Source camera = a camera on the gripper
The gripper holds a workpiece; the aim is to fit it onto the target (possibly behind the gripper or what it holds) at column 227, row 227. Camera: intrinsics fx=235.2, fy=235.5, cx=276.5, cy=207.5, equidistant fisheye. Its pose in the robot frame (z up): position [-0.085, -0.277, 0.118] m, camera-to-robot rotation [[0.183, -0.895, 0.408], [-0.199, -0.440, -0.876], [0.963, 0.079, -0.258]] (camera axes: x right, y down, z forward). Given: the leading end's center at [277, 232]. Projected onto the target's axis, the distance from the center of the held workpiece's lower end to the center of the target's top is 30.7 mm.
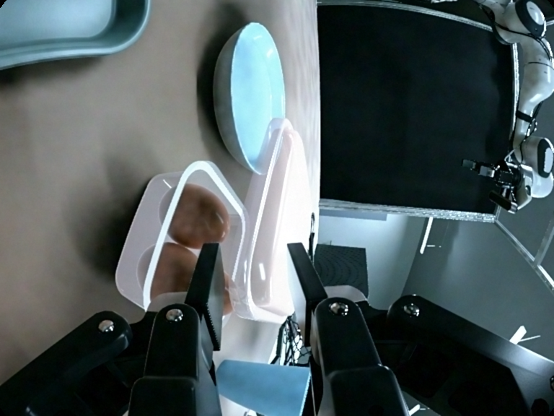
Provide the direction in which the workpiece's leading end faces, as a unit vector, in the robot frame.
[-0.02, -0.01, -1.00]

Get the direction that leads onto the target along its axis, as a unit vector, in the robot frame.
[0.00, 0.00, -1.00]

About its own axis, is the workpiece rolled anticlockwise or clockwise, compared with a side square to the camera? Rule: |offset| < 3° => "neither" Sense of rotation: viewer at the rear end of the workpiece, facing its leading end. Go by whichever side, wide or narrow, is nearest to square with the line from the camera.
Clockwise

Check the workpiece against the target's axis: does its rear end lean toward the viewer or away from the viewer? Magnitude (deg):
0°

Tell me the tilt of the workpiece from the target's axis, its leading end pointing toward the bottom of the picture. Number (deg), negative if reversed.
1

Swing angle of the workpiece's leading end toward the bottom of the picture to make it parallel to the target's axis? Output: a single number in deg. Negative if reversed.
-1

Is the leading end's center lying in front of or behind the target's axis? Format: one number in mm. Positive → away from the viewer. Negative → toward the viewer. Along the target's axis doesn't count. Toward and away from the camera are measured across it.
2.7

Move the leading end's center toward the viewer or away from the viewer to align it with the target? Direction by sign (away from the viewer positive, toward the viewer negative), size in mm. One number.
-2.7

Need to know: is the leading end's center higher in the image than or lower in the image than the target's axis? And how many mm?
Higher, 0.6 mm

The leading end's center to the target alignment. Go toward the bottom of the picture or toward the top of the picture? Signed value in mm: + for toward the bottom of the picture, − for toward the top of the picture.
0.6

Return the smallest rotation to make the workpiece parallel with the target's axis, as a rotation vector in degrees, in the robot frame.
[0, -1, 0]

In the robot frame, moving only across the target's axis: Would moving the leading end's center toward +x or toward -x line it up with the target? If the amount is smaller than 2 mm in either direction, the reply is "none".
none
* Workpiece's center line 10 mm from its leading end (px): [295, 233]
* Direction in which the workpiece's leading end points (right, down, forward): [-0.96, -0.06, 0.26]
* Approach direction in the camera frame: [-0.96, -0.08, 0.26]
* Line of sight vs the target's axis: 63°
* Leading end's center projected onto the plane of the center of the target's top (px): [229, 226]
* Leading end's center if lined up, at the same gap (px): [276, 233]
